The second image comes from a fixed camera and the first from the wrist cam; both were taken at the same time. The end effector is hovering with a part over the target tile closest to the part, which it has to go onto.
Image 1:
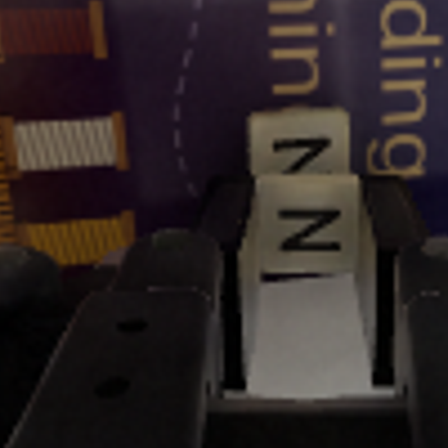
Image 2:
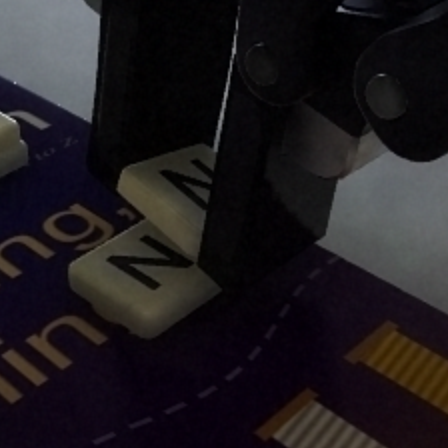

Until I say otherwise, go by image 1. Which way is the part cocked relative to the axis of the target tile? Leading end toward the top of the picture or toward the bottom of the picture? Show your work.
Leading end at [309, 219]
10 mm back along its center line: [309, 246]
If it were straight, that would be at [321, 236]
The difference has a component of 9.8 px toward the bottom of the picture
At about 5.35 px/mm, that's 9.8 / 5.35 = 1.8 mm
Its tail end leans asin(1.8 / 10) = 10° that way, so its leading end points toward the top of the picture
So: up

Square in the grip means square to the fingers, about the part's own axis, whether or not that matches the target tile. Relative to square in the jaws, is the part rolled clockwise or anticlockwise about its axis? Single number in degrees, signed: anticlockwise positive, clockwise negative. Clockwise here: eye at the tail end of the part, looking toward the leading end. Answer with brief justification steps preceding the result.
Across its leading end, its midline runs from [258, 219] to [360, 218]
Square in the fingers, that would run from [258, 219] to [360, 219]
So it's rolled about 1° anticlockwise
So: +1

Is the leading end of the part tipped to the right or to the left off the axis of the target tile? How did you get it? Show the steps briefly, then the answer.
Leading end at [309, 219]
10 mm back along its center line: [309, 246]
If it were straight, that would be at [321, 236]
The difference has a component of 11.6 px to the left
At about 5.57 px/mm, that's 11.6 / 5.57 = 2.1 mm
Its tail end leans asin(2.1 / 10) = 12° that way, so its leading end points to the right
So: right

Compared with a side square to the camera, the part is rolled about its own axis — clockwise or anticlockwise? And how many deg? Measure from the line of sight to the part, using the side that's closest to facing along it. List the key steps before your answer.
Across its leading end, its midline runs from [258, 219] to [360, 218]
Square to the camera, that would run from [258, 220] to [360, 218]
So it's rolled about 1° clockwise
So: clockwise, 1°

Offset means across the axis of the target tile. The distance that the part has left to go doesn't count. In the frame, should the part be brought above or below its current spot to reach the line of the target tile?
Above

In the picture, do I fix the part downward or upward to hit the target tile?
Fix it upward in the picture.

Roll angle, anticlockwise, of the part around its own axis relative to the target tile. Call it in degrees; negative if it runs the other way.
-1
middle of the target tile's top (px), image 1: [302, 162]
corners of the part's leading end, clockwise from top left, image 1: [256, 173], [362, 172], [358, 262], [259, 263]
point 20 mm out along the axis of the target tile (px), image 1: [327, 190]
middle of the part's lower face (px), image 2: [194, 206]
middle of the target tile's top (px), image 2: [150, 261]
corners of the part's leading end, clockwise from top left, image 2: [111, 188], [196, 159], [275, 223], [192, 260]
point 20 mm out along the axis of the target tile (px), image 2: [144, 151]
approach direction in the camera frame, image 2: [0.01, 0.92, 0.40]
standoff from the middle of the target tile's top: 5.4 mm
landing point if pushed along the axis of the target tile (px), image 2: [195, 233]
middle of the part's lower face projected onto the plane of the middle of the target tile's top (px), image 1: [303, 210]

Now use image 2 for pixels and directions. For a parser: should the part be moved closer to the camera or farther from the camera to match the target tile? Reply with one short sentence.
It should be moved closer to the camera.

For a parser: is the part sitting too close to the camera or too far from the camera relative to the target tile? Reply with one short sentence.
It is too far from the camera.
